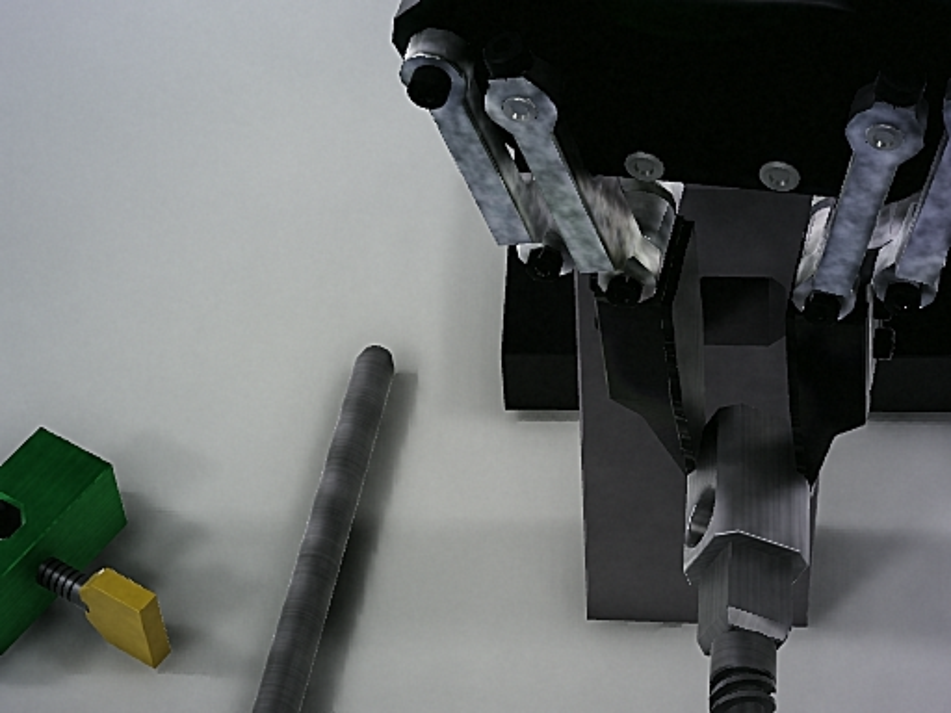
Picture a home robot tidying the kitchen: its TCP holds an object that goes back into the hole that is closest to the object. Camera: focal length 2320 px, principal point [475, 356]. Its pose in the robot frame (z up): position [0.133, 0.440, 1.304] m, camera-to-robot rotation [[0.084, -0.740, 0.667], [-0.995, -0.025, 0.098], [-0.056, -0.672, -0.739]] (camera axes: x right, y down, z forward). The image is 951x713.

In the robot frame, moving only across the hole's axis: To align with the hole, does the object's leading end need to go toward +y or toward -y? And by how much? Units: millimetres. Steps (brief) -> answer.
Move to the right ≈ -2.5 mm, along [0.00, -1.00, 0.02]
Move further from the camera ≈ 0.0 mm, along [0.00, -0.02, -1.00]
y: -2.5 × -1.0 + 0.0 × -0.02 = 2.5 mm
Final answer: 2.5 mm +y

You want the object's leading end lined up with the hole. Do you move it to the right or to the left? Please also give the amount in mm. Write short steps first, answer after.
Leading end at [748, 441], hole at [736, 311]
Gap along the axis ≈ 32.0 mm
Pushed straight in, it lands at [749, 311]
Its miss has a component of 13.4 px to the right
Scale that way ≈ 5.31 px/mm
Offset = 13.4 / 5.31 = 2.5 mm
Final answer: 2.5 mm left

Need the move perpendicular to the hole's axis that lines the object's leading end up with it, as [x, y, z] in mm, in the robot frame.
[0.0, 2.5, 0.0]

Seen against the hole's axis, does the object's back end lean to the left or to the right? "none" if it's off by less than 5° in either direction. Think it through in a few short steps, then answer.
Leading end at [748, 441]
50 mm back along its center line: [743, 671]
If it were straight, that would be at [747, 671]
The difference has a component of 4.2 px to the left
At about 6.07 px/mm, that's 4.2 / 6.07 = 0.7 mm
Its back end leans asin(0.7 / 50) = 1° that way, so its leading end points to the right
Final answer: none

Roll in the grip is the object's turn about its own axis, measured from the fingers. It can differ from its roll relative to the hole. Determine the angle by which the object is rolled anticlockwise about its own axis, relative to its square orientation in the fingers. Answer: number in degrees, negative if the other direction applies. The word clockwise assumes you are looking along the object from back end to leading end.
-29

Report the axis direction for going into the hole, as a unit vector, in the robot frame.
[1.00, 0.00, 0.00]

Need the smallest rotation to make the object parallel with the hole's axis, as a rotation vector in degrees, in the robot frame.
[0, 0, 1]

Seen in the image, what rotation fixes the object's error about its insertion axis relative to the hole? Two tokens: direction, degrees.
anticlockwise 25

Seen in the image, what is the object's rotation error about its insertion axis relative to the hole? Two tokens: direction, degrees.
clockwise 25
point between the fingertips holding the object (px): [753, 487]
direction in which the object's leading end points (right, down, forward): [0.10, -0.74, 0.66]
